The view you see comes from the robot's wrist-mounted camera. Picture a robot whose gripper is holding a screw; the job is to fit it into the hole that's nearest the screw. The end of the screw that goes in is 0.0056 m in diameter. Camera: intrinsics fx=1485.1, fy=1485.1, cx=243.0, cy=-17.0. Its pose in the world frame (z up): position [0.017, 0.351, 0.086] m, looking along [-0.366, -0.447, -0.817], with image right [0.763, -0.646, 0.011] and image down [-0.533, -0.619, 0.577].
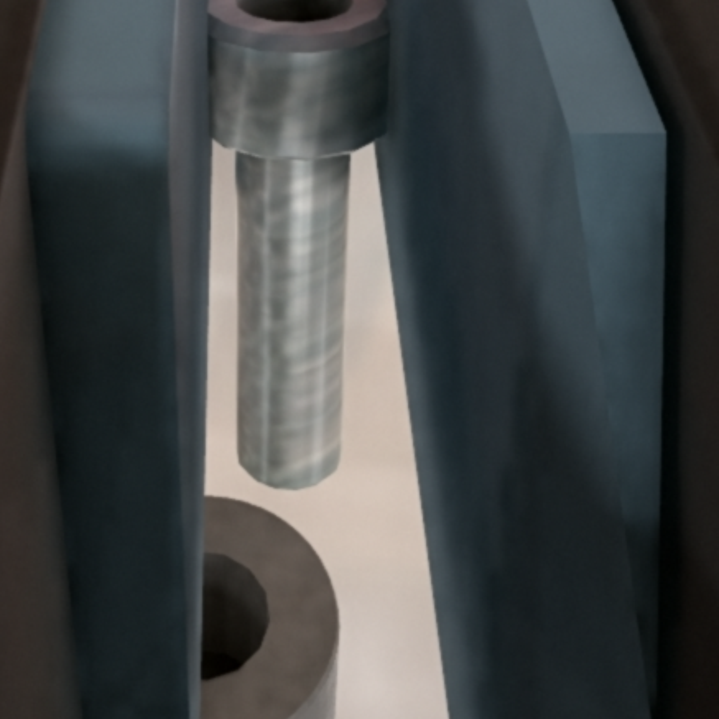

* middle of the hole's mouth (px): (199, 613)
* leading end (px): (289, 460)
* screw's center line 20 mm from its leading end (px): (293, 116)
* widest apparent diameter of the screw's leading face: 105 px
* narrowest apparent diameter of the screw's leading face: 68 px
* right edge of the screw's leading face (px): (342, 459)
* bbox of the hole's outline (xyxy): [131, 552, 268, 679]
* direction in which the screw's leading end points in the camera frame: [0.00, 0.94, 0.35]
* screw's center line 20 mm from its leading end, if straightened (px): (294, 179)
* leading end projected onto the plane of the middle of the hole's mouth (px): (286, 616)
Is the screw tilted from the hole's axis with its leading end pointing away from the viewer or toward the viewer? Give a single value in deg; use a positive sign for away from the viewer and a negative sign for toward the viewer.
-14.8
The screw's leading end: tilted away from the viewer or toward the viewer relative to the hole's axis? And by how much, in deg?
toward, 14.8°
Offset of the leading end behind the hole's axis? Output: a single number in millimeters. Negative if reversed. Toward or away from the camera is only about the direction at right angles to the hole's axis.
-0.3
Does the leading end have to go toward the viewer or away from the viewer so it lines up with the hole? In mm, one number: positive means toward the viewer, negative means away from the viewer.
-0.3
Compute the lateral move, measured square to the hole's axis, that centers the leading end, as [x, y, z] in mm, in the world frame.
[-3.9, 3.2, -0.3]
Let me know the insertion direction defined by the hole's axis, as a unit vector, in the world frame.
[-0.64, -0.77, 0.00]
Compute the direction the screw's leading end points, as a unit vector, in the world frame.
[-0.63, -0.74, 0.25]
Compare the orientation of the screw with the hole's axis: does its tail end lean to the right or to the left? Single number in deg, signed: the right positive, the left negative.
0.4
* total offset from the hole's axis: 5.1 mm
